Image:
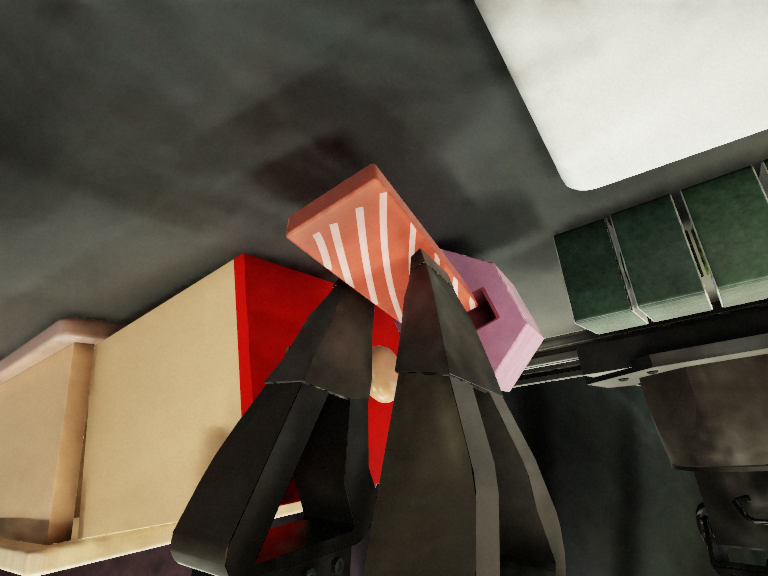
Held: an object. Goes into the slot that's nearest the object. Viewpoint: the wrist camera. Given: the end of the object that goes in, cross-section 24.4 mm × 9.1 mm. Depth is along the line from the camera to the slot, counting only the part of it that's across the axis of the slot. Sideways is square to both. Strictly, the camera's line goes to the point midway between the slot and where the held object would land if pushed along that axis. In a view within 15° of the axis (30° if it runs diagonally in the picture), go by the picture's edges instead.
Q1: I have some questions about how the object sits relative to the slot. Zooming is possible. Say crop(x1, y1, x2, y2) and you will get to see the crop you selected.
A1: crop(270, 160, 560, 450)
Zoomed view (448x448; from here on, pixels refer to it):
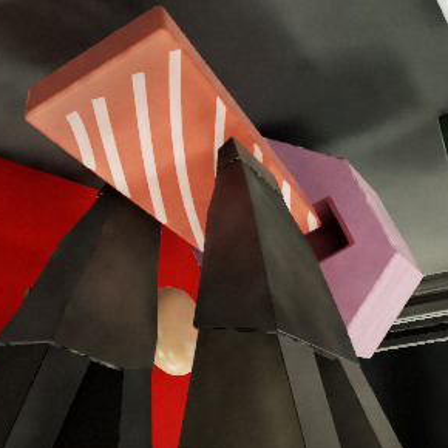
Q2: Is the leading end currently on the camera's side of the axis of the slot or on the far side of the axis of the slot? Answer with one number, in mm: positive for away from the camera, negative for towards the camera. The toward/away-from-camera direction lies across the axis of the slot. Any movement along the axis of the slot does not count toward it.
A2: 5.1
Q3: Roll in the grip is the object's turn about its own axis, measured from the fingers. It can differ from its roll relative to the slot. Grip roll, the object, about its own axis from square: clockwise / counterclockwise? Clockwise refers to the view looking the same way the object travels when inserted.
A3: counterclockwise
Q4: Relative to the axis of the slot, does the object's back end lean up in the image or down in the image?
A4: up
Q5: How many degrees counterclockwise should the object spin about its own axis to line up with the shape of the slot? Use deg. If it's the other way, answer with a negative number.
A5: 0
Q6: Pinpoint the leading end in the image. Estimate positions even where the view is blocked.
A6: [268, 234]
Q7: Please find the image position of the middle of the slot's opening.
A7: [286, 250]
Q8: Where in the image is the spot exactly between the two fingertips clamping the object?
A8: [182, 158]
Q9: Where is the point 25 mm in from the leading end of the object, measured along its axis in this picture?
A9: [229, 196]
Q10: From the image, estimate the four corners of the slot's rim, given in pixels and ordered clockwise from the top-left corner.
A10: [227, 255], [326, 199], [350, 244], [246, 300]
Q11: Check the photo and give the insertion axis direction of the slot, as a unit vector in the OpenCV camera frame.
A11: [0.48, 0.25, 0.84]
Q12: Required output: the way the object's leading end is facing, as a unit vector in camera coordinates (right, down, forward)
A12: [0.44, 0.36, 0.82]
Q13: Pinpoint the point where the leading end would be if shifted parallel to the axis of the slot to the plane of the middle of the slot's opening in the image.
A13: [270, 235]
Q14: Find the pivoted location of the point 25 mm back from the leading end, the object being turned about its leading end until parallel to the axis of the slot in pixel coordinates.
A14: [224, 210]
